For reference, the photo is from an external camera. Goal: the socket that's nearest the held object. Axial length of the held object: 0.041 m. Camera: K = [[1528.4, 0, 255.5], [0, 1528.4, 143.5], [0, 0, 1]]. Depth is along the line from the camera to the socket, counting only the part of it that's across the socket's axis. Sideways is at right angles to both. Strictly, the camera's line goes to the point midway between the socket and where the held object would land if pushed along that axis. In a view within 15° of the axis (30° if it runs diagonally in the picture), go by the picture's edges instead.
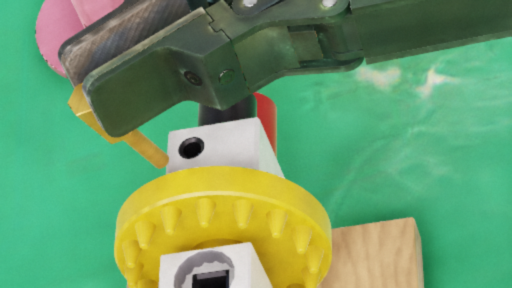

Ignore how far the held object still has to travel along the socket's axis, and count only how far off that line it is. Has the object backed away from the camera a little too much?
No
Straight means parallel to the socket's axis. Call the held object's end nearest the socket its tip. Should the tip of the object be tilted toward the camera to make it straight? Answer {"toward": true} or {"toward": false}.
{"toward": true}
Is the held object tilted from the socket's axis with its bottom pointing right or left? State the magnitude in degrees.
right, 15°
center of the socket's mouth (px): [191, 148]
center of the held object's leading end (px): [163, 162]
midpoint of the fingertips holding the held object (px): [82, 96]
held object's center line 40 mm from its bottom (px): [86, 98]
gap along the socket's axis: 1.0 mm
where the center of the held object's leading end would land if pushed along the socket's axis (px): [164, 164]
